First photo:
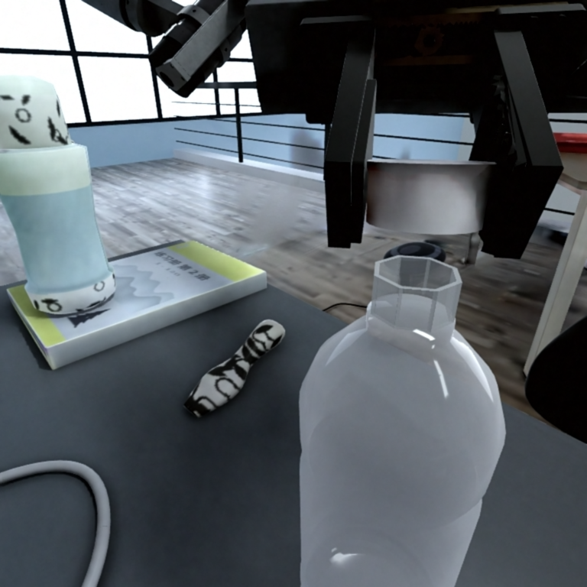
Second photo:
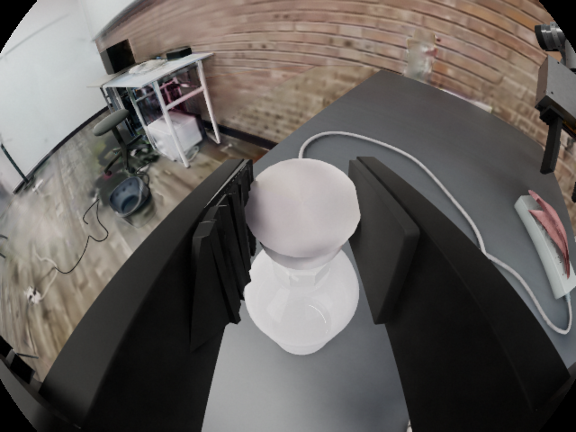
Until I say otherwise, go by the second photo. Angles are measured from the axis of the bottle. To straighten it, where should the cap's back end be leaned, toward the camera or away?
It should be leaned away from the camera.
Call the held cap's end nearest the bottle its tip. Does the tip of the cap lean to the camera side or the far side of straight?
It leans to the far side, by 7°.
